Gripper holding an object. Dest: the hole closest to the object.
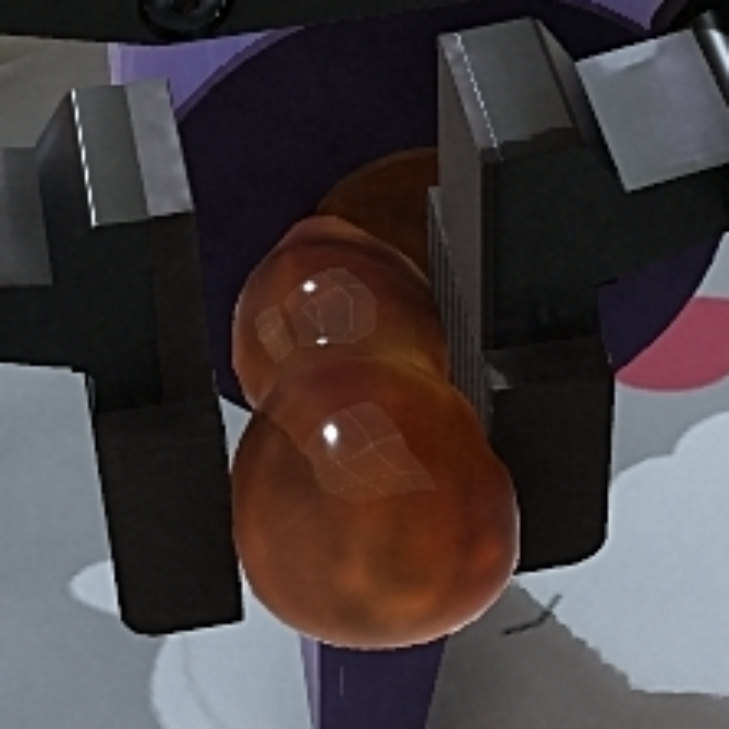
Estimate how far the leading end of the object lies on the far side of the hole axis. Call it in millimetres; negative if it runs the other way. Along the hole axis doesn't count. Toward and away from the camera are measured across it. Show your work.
Leading end at (319, 230), hole at (433, 233)
Gap along the axis ≈ 0.0 mm
Pushed straight in, it lands at (319, 229)
Its miss has a component of 26.4 px toward the camera
Scale that way ≈ 10.44 px/mm
Offset = 26.4 / 10.44 = 2.5 mm
So: -2.5
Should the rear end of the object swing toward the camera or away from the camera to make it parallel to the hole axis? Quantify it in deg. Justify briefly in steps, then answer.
If it were straight, the object would be seen about 42° from end-on
It's seen about 41° from end-on
Its rear end leans 42 - 41 = 1° toward the camera, so its leading end points away from the camera
So: Away, 1°
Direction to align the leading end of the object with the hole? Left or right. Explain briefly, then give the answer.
Leading end at (319, 230), hole at (433, 233)
Gap along the axis ≈ 0.0 mm
Pushed straight in, it lands at (319, 229)
Its miss has a component of 110.6 px left
Scale that way ≈ 14.18 px/mm
Offset = 110.6 / 14.18 = 7.8 mm
So: Right
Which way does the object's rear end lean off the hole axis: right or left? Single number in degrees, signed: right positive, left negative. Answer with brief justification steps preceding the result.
Leading end at (319, 230)
30 mm back along its center line: (382, 545)
If it were straight, that would be at (377, 555)
The difference has a component of 6.4 px right
At about 16.41 px/mm, that's 6.4 / 16.41 = 0.4 mm
Its rear end leans asin(0.4 / 30) = 1° that way, so its leading end points left
So: 1
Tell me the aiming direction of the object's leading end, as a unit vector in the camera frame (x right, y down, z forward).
[-0.12, -0.61, 0.78]
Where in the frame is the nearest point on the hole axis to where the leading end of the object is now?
(433, 233)
